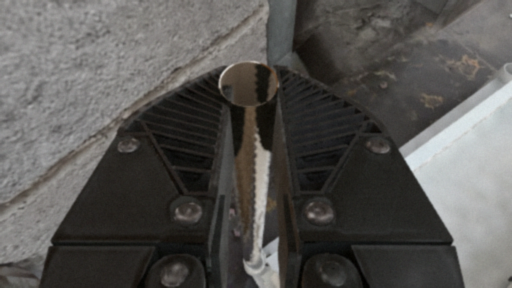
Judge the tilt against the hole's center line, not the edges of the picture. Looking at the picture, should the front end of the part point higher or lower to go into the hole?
higher

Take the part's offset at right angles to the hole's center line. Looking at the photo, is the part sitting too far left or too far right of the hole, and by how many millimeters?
Too far left, 2.6 mm

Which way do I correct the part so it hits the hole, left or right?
right

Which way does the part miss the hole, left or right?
left

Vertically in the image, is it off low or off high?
High
